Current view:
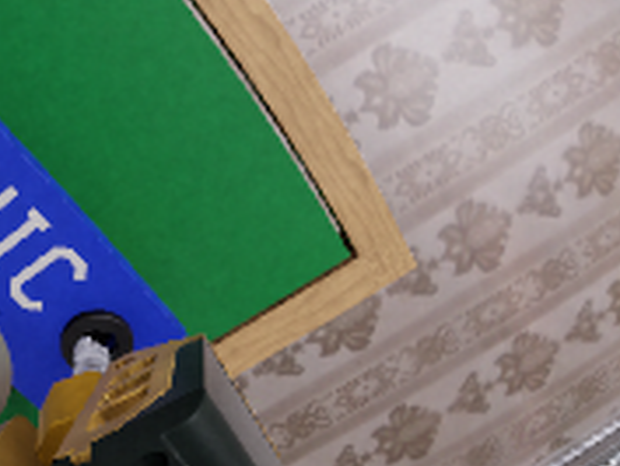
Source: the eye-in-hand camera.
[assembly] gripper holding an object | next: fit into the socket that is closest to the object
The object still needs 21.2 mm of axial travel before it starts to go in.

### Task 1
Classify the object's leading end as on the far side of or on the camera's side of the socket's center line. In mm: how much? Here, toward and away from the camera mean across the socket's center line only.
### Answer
Camera's side, 14 mm
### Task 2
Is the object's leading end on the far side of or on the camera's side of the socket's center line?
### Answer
Camera's side
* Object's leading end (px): (91, 350)
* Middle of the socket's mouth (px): (97, 346)
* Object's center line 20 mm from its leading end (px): (91, 392)
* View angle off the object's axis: 33°
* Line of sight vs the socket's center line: 35°
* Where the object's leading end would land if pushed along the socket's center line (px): (90, 310)
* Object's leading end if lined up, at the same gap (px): (98, 388)
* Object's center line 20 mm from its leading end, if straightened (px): (91, 395)
